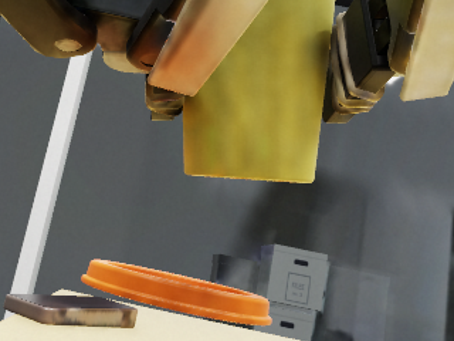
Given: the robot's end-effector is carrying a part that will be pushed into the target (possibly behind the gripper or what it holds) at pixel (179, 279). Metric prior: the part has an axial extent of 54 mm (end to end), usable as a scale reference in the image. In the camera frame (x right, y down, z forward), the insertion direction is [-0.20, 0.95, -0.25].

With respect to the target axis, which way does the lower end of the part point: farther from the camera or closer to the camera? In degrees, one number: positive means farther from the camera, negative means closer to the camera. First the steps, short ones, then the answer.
Lower end at (247, 179)
30 mm back along its center line: (252, 74)
If it were straight, that would be at (263, 79)
The difference has a component of 4.2 px closer to the camera
At about 1.09 px/mm, that's 4.2 / 1.09 = 3.9 mm
Its tail end leans asin(3.9 / 30) = 7° that way, so its lower end points farther from the camera
Final answer: 7
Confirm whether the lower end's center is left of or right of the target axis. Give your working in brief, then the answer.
Lower end at (247, 179), target at (179, 279)
Gap along the axis ≈ 30.5 mm
Pushed straight in, it lands at (229, 290)
Its miss has a component of 51.5 px right
Scale that way ≈ 3.72 px/mm
Offset = 51.5 / 3.72 = 13.8 mm
Final answer: Right
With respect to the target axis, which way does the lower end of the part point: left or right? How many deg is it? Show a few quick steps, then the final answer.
Lower end at (247, 179)
30 mm back along its center line: (252, 74)
If it were straight, that would be at (263, 79)
The difference has a component of 12.6 px left
At about 3.45 px/mm, that's 12.6 / 3.45 = 3.7 mm
Its tail end leans asin(3.7 / 30) = 7° that way, so its lower end points right
Final answer: Right, 7°
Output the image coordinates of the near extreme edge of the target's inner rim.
(175, 281)
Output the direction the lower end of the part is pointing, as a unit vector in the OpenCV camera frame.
[-0.07, 0.99, -0.14]
